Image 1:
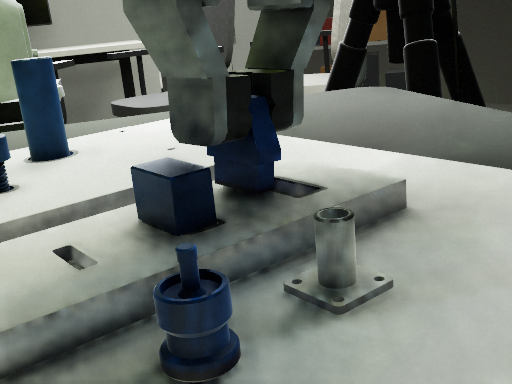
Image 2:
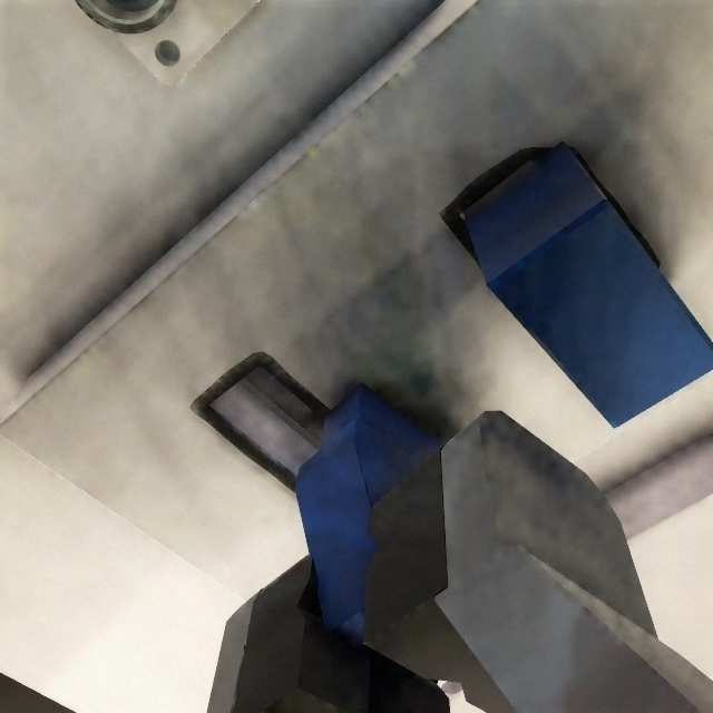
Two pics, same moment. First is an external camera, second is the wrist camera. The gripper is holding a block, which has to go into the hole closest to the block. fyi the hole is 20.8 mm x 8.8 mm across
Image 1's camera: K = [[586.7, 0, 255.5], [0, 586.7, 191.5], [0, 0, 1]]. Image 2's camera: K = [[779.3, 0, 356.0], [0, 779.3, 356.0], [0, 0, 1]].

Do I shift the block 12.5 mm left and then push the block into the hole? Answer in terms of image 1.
Not yet. That move goes the wrong way. Swing the block's back end 5° left, pivoting on its leading end. Roll it 9° clockwise, as seen from its back end. Shift the block 12.5 mm right. Then slide it straight in.
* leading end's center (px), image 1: (243, 186)
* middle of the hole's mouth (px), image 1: (286, 186)
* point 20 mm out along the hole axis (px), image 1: (280, 118)
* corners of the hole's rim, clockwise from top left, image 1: (253, 184), (275, 177), (322, 188), (299, 196)
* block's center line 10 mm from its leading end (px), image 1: (243, 153)
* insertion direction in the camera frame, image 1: [0.09, 0.95, 0.29]
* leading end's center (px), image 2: (403, 441)
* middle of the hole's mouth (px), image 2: (296, 439)
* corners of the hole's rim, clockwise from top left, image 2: (204, 407), (260, 364), (381, 470), (327, 506)
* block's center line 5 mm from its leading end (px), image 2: (402, 471)
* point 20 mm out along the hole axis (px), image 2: (286, 572)
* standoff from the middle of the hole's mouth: 1.0 mm
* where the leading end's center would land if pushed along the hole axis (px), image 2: (402, 436)
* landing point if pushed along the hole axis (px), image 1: (244, 189)
